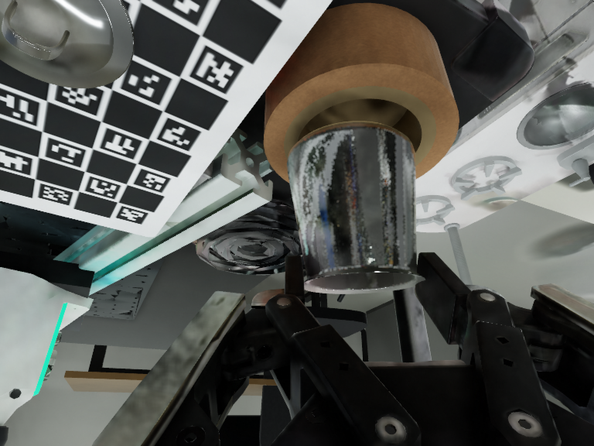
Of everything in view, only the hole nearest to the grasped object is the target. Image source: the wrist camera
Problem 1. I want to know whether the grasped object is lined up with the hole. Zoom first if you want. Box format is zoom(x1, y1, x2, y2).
zoom(180, 40, 490, 350)
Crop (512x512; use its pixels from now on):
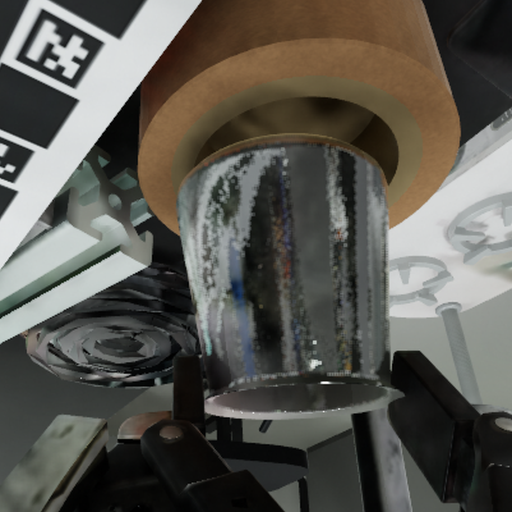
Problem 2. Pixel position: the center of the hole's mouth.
[294, 175]
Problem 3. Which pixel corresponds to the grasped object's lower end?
[277, 185]
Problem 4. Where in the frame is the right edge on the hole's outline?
[398, 160]
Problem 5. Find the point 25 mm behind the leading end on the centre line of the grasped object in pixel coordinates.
[283, 259]
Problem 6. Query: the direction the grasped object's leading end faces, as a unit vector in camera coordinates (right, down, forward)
[-0.02, -0.94, 0.34]
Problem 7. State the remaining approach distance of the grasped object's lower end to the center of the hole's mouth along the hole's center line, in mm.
6.9 mm
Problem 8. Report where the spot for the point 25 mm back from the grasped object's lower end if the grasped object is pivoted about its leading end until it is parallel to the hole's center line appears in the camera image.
[284, 252]
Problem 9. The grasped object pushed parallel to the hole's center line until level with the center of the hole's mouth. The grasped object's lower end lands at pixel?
[276, 168]
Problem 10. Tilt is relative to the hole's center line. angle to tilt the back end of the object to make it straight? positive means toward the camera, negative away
+9.6°
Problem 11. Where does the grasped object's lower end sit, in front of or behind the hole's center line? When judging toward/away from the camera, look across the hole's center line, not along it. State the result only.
In front
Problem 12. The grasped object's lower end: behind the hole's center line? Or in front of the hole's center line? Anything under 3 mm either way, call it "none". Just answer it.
In front
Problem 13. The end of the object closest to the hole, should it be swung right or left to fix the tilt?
It should be swung left.
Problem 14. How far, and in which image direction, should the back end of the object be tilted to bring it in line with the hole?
1.6° to the right
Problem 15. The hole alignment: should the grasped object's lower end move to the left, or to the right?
Right
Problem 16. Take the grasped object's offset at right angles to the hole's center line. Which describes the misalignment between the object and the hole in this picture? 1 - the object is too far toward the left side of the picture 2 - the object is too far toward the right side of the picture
1
